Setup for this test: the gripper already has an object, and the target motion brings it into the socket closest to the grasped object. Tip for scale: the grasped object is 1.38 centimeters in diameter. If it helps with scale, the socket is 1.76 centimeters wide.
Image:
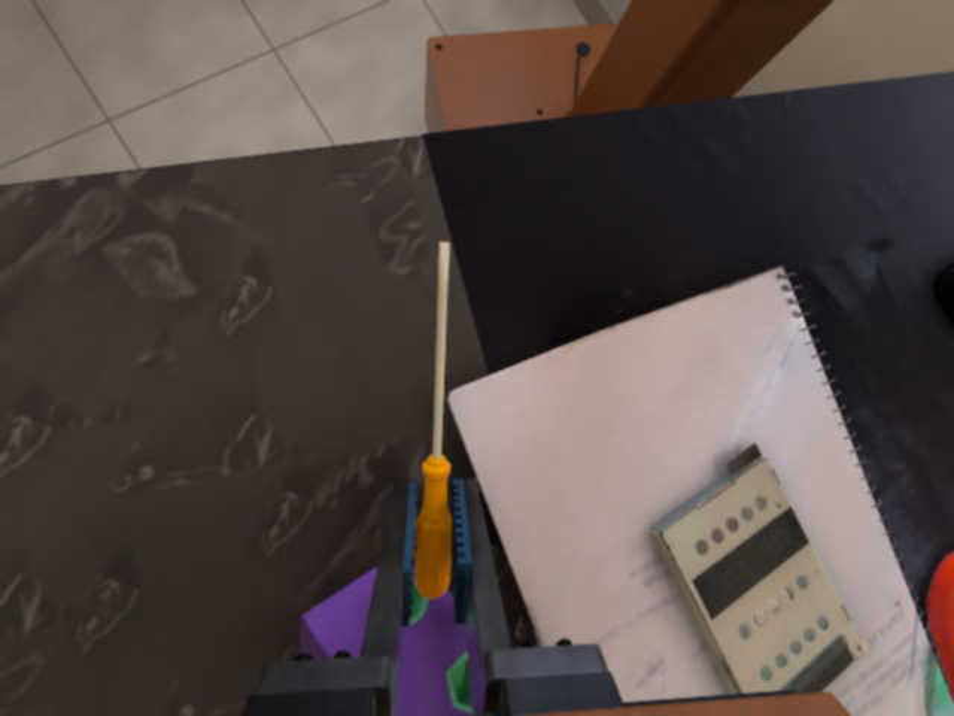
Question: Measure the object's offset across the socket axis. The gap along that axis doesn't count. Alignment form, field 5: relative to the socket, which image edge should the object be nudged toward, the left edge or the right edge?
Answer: Left edge

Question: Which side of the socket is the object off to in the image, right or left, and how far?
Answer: Right, 11.7 mm

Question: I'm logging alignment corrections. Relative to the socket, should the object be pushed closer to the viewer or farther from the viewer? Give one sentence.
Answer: It should be pushed farther from the viewer.

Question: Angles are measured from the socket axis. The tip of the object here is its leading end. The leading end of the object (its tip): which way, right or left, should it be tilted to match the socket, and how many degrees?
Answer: Left, 5°

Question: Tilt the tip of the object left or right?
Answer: Left

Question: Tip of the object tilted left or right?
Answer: Right

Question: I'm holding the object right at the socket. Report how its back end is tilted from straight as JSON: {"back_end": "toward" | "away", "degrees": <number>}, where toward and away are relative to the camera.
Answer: {"back_end": "away", "degrees": 6}

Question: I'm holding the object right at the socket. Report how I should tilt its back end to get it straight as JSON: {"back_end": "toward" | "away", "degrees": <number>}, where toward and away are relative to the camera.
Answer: {"back_end": "toward", "degrees": 6}
